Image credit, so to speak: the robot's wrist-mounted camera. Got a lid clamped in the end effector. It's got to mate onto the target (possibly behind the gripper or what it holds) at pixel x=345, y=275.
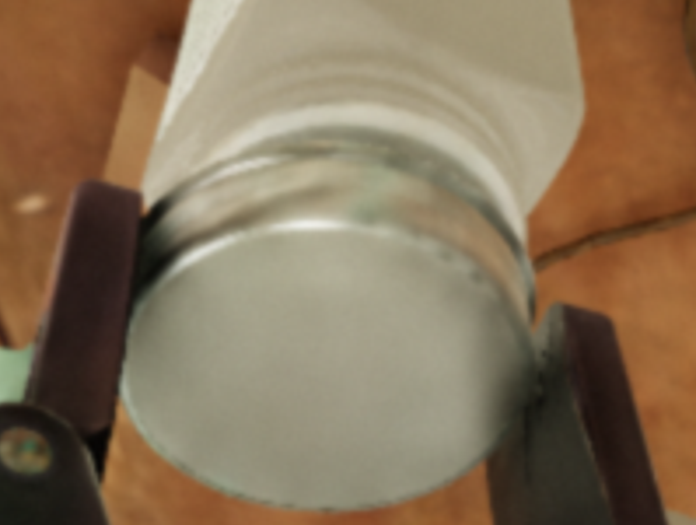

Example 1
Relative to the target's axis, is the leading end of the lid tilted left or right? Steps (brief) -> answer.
Leading end at (324, 302)
10 mm back along its center line: (322, 370)
If it were straight, that would be at (318, 362)
The difference has a component of 5.3 px right
At about 9.84 px/mm, that's 5.3 / 9.84 = 0.5 mm
Its back end leans asin(0.5 / 10) = 3° that way, so its leading end points left
So: Left

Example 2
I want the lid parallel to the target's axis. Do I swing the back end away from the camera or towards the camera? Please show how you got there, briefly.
If it were straight, the lid would be seen about 37° from end-on
It's seen about 43° from end-on
Its back end leans 43 - 37 = 6° away from the camera, so its leading end points towards the camera
So: Towards

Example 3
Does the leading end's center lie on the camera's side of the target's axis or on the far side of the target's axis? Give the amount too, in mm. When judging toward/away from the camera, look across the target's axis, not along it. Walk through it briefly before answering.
Leading end at (324, 302), target at (345, 275)
Gap along the axis ≈ 5.9 mm
Pushed straight on, it lands at (328, 270)
Its miss has a component of 3.0 px towards the camera
Scale that way ≈ 7.41 px/mm
Offset = 3.0 / 7.41 = 0.4 mm
So: 0.4 mm to the camera's side

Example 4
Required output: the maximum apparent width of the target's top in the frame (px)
356

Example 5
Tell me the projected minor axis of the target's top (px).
283

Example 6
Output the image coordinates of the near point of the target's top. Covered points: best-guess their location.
(361, 122)

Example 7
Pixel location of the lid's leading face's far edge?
(309, 444)

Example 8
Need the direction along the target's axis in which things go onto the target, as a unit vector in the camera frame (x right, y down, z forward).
[0.08, -0.53, 0.85]

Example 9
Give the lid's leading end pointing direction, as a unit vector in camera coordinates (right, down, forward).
[0.03, -0.62, 0.79]
